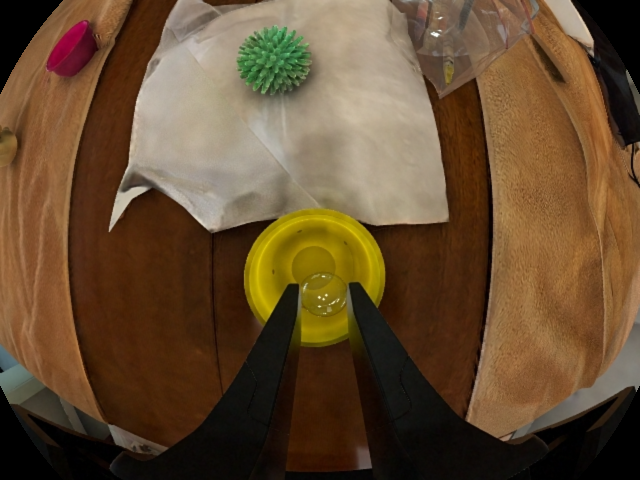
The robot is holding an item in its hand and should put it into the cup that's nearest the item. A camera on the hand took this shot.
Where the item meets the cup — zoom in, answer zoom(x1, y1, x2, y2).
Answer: zoom(170, 130, 410, 370)
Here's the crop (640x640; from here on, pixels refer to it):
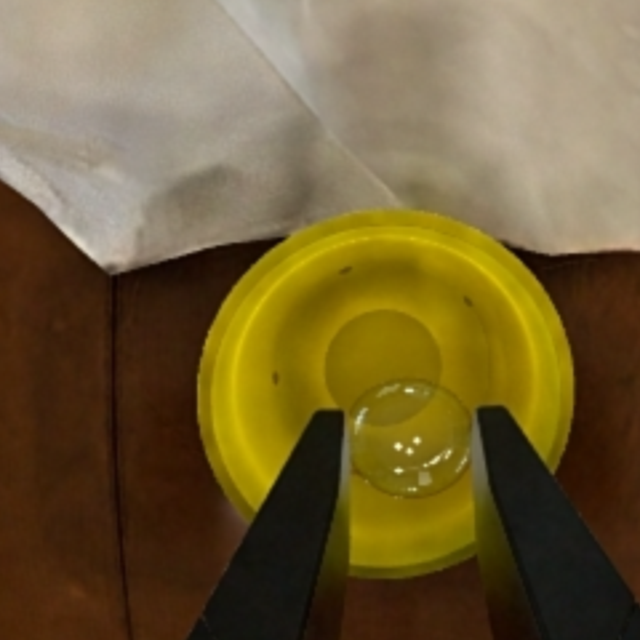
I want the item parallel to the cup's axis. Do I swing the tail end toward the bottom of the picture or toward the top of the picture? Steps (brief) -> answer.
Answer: Leading end at (408, 431)
10 mm back along its center line: (415, 462)
If it were straight, that would be at (413, 450)
The difference has a component of 12.1 px toward the bottom of the picture
At about 7.18 px/mm, that's 12.1 / 7.18 = 1.7 mm
Its tail end leans asin(1.7 / 10) = 10° that way, so its leading end points toward the top of the picture
Answer: Up
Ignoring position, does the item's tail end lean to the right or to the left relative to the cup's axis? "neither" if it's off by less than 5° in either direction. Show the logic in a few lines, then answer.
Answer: Leading end at (408, 431)
10 mm back along its center line: (415, 462)
If it were straight, that would be at (413, 450)
The difference has a component of 1.8 px to the right
At about 7.56 px/mm, that's 1.8 / 7.56 = 0.2 mm
Its tail end leans asin(0.2 / 10) = 1° that way, so its leading end points to the left
Answer: neither
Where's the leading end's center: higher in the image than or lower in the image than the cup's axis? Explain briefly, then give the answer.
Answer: Leading end at (408, 431), cup at (387, 405)
Gap along the axis ≈ 3.7 mm
Pushed straight in, it lands at (407, 425)
Its miss has a component of 20.3 px toward the bottom of the picture
Scale that way ≈ 6.38 px/mm
Offset = 20.3 / 6.38 = 3.2 mm
Answer: Lower
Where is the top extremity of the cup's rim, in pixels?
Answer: (387, 223)
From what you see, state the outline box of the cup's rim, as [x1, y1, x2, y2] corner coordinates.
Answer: [212, 226, 561, 566]
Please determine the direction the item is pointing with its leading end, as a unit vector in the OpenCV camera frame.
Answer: [-0.07, -0.21, 0.98]
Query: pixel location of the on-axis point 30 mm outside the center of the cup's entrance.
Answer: (395, 464)
